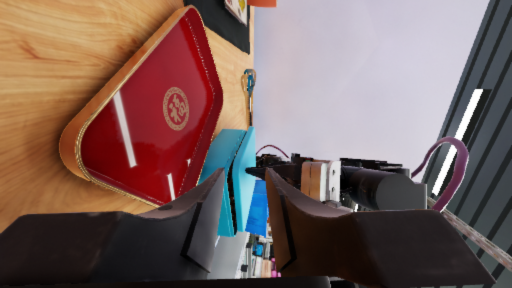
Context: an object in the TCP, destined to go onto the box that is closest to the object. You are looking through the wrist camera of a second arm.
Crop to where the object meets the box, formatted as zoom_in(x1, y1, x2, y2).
zoom_in(150, 90, 340, 280)
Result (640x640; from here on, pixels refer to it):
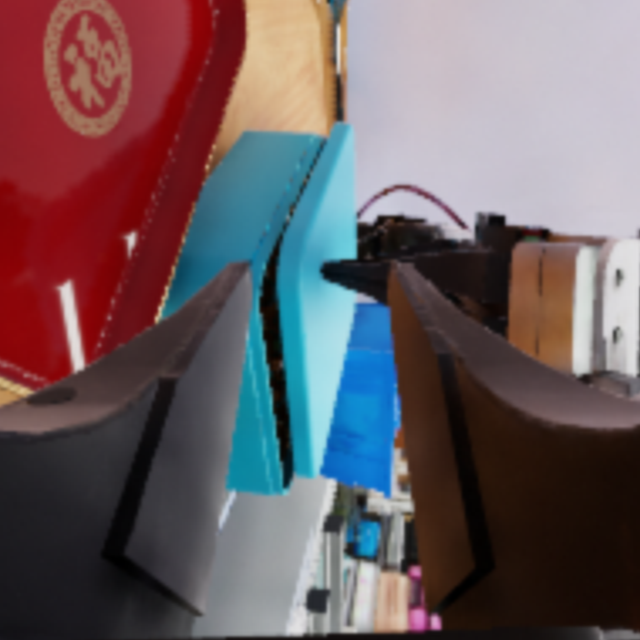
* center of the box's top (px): (308, 301)
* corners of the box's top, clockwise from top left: (329, 125), (336, 309), (284, 509), (254, 286)
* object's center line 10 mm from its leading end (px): (333, 286)
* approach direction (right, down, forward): [-0.99, -0.07, 0.13]
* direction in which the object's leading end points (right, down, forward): [-0.99, -0.06, 0.13]
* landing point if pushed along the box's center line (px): (312, 284)
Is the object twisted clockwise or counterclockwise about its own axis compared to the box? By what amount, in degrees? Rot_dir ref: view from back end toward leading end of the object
clockwise, 1.8 degrees
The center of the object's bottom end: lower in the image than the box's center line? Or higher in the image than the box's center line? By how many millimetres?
Can't tell exactly from this view: probably between 15.0 mm higher and 5.0 mm higher. A closer look or another angle would help.
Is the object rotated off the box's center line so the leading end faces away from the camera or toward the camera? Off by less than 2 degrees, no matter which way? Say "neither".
neither
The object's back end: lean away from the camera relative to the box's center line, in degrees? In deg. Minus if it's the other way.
0.3
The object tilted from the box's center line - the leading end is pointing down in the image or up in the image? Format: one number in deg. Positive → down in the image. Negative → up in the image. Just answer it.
0.4
